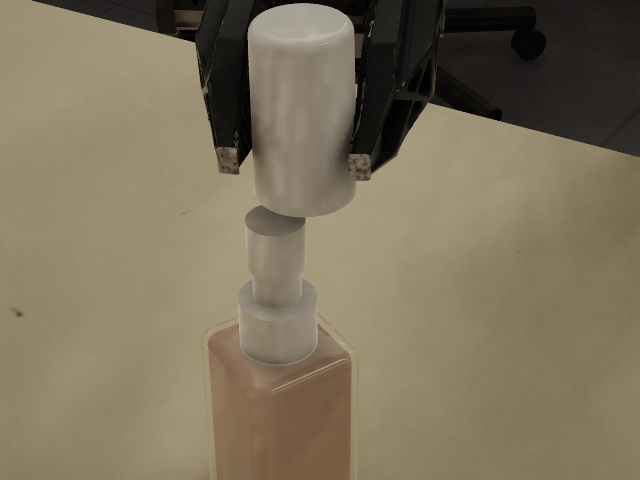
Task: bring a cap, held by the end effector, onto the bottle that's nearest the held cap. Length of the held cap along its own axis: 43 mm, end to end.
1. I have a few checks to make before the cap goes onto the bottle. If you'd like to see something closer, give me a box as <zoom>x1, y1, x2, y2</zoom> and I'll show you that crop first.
<zoom>150, 0, 440, 290</zoom>
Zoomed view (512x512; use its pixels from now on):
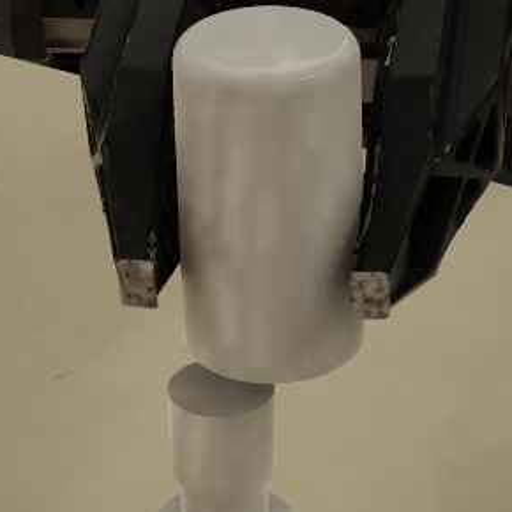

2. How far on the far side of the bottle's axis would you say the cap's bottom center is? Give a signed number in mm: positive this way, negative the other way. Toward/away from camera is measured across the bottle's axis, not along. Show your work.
Bottom at (274, 335), bottle at (220, 381)
Gap along the axis ≈ 7.5 mm
Pushed straight on, it lands at (275, 382)
Its miss has a component of 1.4 px toward the camera
Scale that way ≈ 4.14 px/mm
Offset = 1.4 / 4.14 = 0.3 mm
Answer: -0.3

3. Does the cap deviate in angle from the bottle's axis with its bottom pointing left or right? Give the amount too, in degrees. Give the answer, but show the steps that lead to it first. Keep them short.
Bottom at (274, 335)
30 mm back along its center line: (268, 131)
If it were straight, that would be at (272, 132)
The difference has a component of 3.4 px left
At about 8.01 px/mm, that's 3.4 / 8.01 = 0.4 mm
Its top leans asin(0.4 / 30) = 1° that way, so its bottom points right
Answer: Right, 1°
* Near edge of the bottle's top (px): (221, 412)
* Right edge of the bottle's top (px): (275, 380)
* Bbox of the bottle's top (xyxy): [167, 352, 274, 412]
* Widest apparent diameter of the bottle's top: 107 px
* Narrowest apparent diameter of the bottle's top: 59 px
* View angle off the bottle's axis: 56°
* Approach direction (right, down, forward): [0.00, 0.82, 0.57]
